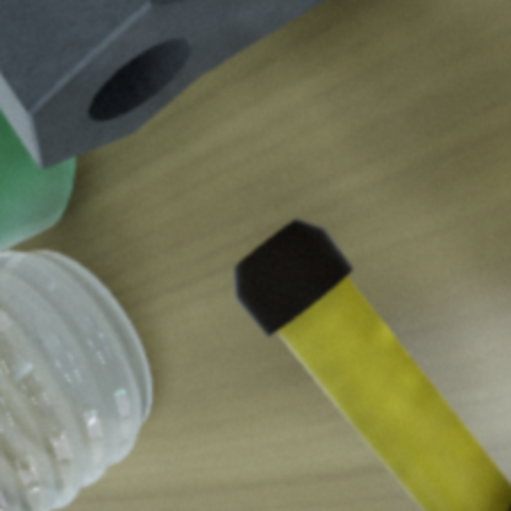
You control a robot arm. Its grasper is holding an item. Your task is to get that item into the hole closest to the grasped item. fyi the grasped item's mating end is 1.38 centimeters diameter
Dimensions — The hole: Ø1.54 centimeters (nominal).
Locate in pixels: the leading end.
(264, 244)
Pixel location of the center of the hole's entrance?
(140, 81)
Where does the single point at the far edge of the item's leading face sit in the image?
(266, 245)
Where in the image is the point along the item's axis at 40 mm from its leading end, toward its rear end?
(457, 485)
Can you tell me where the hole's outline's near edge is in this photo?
(127, 62)
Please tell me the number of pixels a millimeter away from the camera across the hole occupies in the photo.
2.7
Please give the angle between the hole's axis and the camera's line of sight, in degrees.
70 degrees
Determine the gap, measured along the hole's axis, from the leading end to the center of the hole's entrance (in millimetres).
25.0 mm
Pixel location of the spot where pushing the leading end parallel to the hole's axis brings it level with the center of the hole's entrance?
(147, 89)
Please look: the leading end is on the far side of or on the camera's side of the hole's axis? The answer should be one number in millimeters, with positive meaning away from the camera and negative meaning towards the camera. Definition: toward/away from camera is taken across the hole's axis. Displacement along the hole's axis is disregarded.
4.0
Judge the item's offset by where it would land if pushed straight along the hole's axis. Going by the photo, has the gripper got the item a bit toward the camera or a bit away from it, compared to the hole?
A bit away from the camera, 4.0 mm.
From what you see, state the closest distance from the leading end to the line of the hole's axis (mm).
4.0 mm
